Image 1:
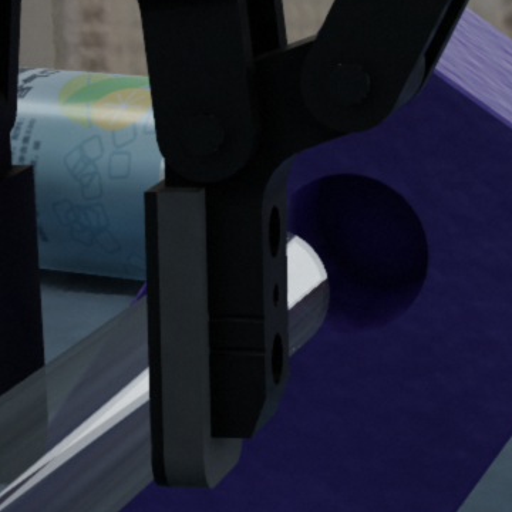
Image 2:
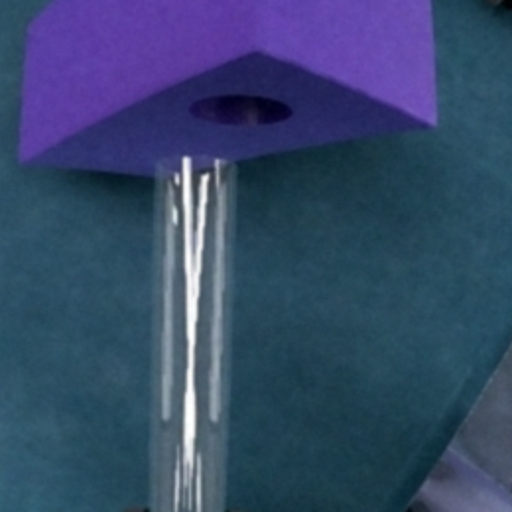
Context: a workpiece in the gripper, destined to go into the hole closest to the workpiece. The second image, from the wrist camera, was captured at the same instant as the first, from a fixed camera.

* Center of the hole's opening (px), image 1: [348, 253]
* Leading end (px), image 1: [266, 290]
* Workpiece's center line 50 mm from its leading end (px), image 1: [188, 351]
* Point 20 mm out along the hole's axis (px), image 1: [323, 279]
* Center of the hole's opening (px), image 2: [240, 111]
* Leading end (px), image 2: [196, 164]
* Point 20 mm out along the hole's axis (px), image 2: [238, 189]
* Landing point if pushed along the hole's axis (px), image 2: [197, 113]
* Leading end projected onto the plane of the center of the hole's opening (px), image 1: [284, 273]
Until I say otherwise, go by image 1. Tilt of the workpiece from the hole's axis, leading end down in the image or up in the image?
Down
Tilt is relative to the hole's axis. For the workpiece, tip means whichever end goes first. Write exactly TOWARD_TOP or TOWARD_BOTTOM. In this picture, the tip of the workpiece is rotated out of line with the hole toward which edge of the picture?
TOWARD_BOTTOM
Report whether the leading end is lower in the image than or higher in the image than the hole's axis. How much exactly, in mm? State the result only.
Lower, 3.4 mm
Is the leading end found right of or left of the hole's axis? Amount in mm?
Left, 10.0 mm
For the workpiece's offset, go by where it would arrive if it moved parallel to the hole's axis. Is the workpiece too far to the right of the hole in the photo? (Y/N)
N
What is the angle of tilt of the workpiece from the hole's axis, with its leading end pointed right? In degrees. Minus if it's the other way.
0
